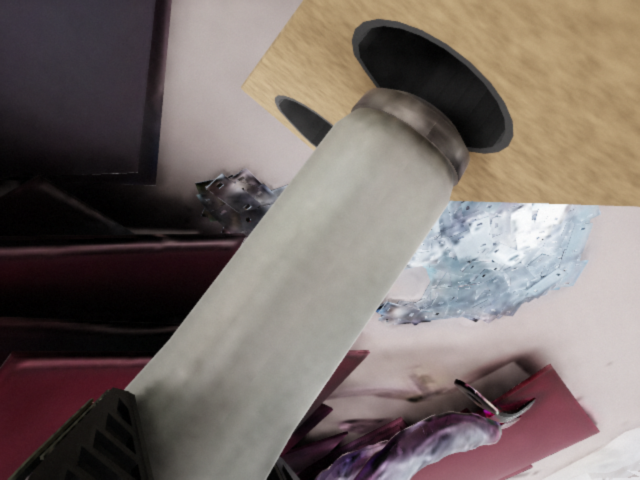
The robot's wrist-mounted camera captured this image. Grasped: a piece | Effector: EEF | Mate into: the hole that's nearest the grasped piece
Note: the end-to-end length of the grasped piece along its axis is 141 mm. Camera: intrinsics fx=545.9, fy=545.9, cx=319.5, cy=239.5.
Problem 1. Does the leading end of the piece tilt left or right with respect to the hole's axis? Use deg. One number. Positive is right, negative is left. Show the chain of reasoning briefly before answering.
Leading end at (423, 120)
50 mm back along its center line: (261, 343)
If it were straight, that would be at (257, 340)
The difference has a component of 4.5 px right
At about 5.7 px/mm, that's 4.5 / 5.7 = 0.8 mm
Its tail end leans asin(0.8 / 50) = 1° that way, so its leading end points left
Final answer: -1
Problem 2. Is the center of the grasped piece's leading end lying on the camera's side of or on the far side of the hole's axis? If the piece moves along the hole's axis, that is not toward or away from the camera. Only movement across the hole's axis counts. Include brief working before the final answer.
Leading end at (423, 120), hole at (428, 92)
Gap along the axis ≈ 1.0 mm
Pushed straight in, it lands at (426, 116)
Its miss has a component of 20.3 px away from the camera
Scale that way ≈ 2.35 px/mm
Offset = 20.3 / 2.35 = 8.6 mm
Final answer: Far side
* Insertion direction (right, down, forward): [0.60, -0.79, 0.10]
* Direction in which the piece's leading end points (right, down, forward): [0.59, -0.80, 0.10]
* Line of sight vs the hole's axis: 66°
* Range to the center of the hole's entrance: 9.7 cm
